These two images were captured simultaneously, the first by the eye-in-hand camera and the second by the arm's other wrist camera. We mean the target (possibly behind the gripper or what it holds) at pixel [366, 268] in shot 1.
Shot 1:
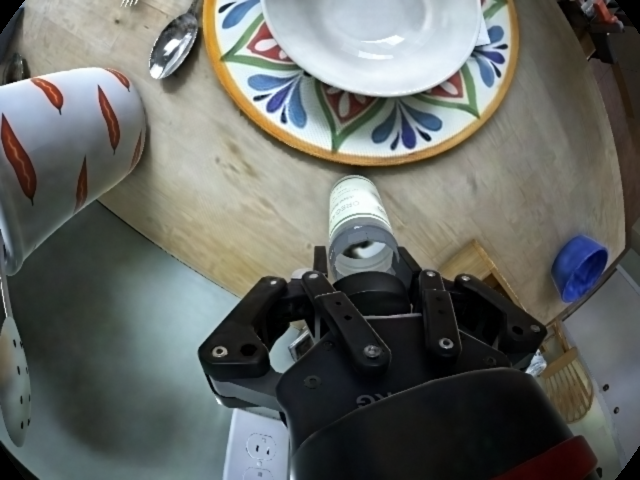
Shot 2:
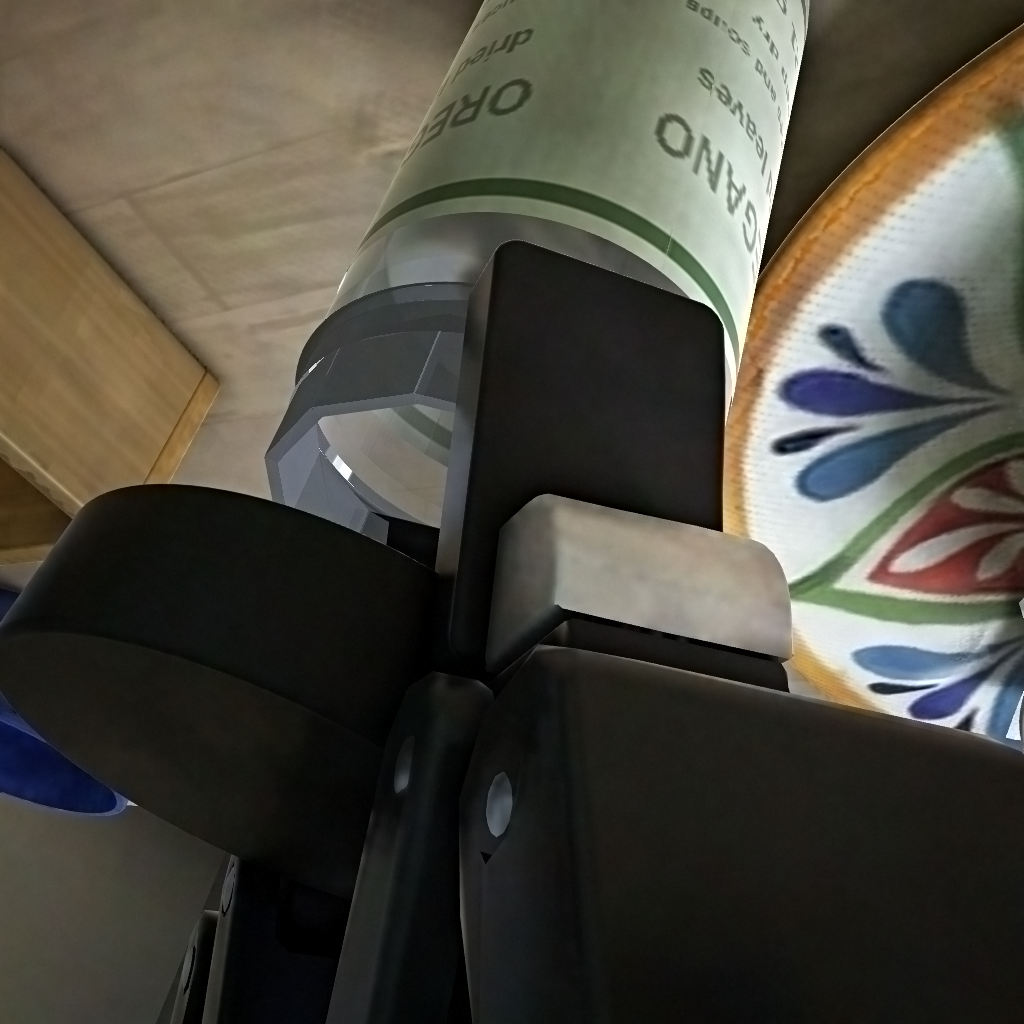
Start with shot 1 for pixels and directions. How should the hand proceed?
Swing the grasped object's rear end 5° toward the viewer, pivoting on its leading end. Move the grasped object 3.7 mm to the right and 8.7 mm toward the viewer. Then guide it straight on.
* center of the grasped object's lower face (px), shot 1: (365, 300)
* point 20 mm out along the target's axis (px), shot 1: (370, 290)
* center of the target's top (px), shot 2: (469, 542)
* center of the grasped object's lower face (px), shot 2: (326, 659)
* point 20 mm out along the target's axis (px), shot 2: (410, 715)
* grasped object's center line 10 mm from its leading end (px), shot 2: (277, 757)
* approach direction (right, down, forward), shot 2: [0.25, -0.79, 0.56]
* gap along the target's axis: 18.9 mm
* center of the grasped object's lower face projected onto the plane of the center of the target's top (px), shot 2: (391, 497)
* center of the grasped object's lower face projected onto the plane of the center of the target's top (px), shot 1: (362, 279)

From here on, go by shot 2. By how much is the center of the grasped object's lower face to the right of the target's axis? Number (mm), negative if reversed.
-9.0

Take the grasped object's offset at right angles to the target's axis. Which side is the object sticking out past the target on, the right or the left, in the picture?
left
